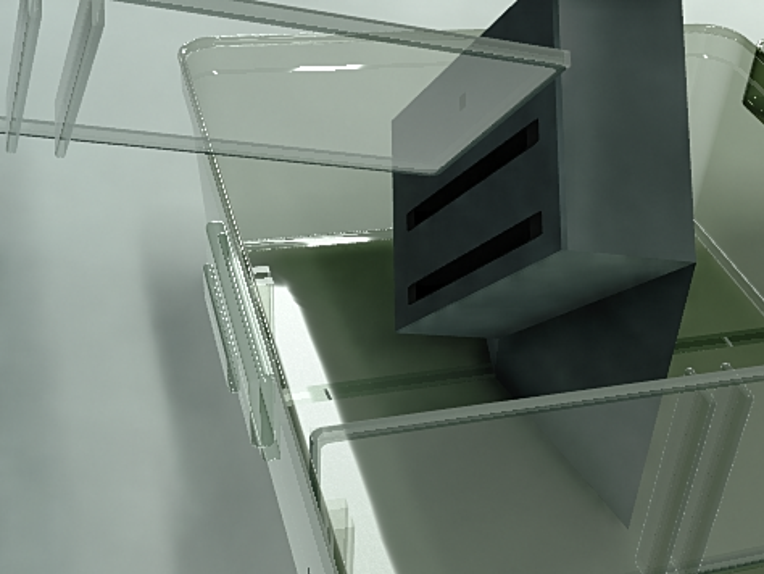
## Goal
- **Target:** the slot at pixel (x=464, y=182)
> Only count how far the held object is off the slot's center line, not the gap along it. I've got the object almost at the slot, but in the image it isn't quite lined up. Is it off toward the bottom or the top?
top

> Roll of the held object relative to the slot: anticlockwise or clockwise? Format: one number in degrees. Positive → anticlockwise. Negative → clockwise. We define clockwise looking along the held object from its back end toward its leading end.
2

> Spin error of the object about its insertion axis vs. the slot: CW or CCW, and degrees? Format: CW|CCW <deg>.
CCW 2

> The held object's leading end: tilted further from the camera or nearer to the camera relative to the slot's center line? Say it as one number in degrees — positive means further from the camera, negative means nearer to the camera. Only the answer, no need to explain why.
1

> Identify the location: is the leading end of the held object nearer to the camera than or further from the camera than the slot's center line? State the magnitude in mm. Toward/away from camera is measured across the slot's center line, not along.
19.4 mm nearer
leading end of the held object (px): (495, 121)
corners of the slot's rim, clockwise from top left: (414, 209), (526, 127), (527, 147), (414, 226)
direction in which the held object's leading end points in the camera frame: [0.89, 0.01, 0.46]
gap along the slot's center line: 5.0 mm
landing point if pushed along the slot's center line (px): (529, 126)
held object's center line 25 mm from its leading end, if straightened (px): (310, 93)
